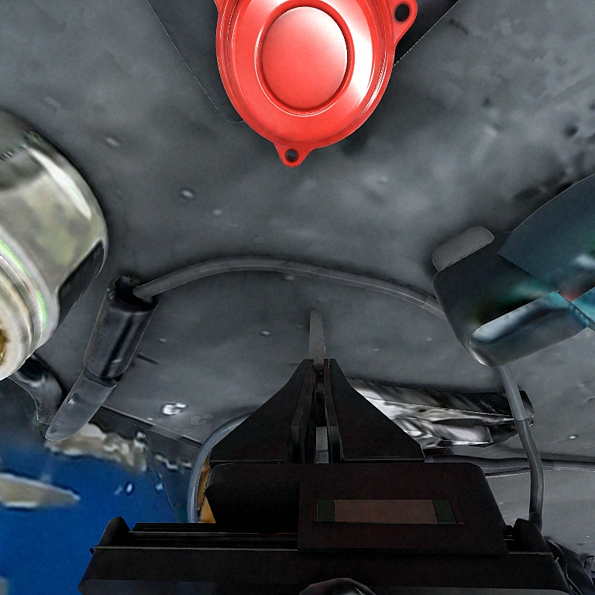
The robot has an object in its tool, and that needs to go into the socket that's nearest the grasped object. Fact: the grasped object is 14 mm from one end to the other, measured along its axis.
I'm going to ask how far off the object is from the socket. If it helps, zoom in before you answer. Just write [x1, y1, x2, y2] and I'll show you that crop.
[260, 340, 360, 440]
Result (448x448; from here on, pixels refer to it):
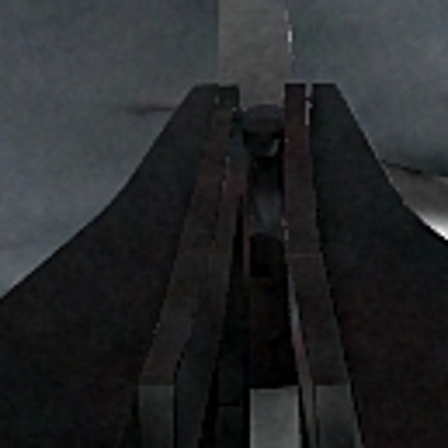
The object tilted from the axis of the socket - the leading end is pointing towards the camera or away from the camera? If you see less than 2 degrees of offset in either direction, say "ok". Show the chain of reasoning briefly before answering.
Leading end at x=274, y=218
10 mm back along its center line: x=267, y=144
If it were straight, that would be at x=268, y=162
The difference has a component of 19.5 px away from the camera
At about 7.58 px/mm, that's 19.5 / 7.58 = 2.6 mm
Its tail end leans asin(2.6 / 10) = 15° that way, so its leading end points towards the camera
So: towards
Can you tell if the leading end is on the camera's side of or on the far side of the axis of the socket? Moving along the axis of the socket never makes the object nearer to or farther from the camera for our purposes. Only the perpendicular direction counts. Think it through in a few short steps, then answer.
Leading end at x=274, y=218, socket at x=261, y=255
Gap along the axis ≈ 2.3 mm
Pushed straight in, it lands at x=275, y=231
Its miss has a component of 23.1 px away from the camera
Scale that way ≈ 7.73 px/mm
Offset = 23.1 / 7.73 = 3.0 mm
So: far side
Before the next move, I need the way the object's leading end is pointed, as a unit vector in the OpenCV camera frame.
[0.10, 0.90, 0.42]
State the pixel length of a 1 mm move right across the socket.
9.2
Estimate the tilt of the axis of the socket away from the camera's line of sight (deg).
35 degrees
